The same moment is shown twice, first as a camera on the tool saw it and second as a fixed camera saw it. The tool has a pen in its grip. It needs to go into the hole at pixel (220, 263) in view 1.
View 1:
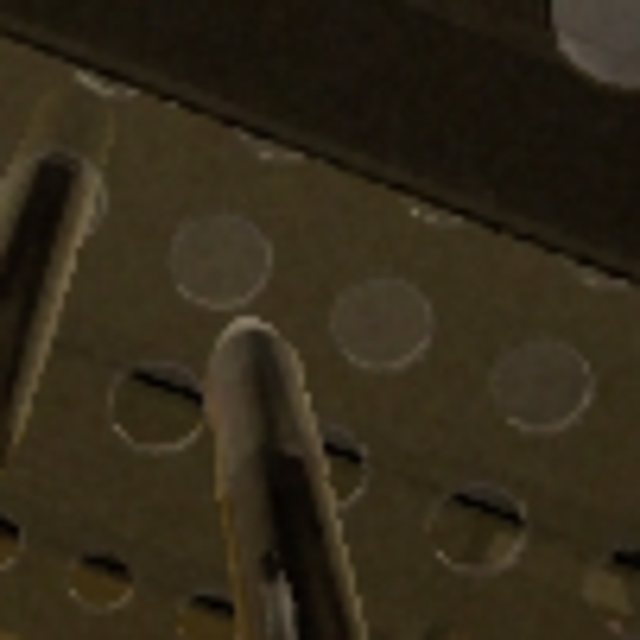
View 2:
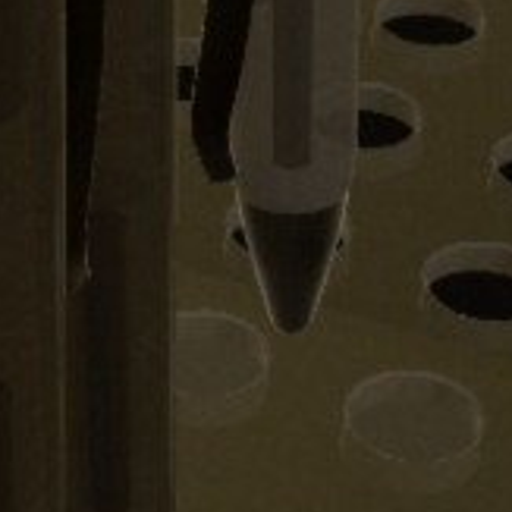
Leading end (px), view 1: (245,329)
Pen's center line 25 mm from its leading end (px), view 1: (258,401)
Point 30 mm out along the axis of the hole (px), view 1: (223,357)
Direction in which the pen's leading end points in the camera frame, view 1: [-0.08, -0.11, 0.99]
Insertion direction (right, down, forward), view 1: [-0.05, -0.16, 0.99]
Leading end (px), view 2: (291,326)
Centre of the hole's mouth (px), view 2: (202,353)
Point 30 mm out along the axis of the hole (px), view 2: (213,56)
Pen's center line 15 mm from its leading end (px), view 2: (292,181)
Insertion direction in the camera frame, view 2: [0.02, 0.78, 0.63]
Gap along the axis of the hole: 1 mm
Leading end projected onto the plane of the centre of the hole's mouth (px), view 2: (290,334)
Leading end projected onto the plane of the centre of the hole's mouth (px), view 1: (245,326)

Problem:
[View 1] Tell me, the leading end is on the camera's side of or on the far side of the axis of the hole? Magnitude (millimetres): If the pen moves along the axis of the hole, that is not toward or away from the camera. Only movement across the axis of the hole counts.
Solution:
8 mm to the far side

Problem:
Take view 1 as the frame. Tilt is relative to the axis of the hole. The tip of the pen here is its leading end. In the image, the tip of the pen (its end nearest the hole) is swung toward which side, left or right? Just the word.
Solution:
left

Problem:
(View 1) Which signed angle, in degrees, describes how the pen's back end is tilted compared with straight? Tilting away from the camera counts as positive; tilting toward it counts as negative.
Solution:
-3°

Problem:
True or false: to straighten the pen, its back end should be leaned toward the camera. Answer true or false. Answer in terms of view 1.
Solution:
false

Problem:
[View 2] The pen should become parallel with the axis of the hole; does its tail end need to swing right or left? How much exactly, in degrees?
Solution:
3° right

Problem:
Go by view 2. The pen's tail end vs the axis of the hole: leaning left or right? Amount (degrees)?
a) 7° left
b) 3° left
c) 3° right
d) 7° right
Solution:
b
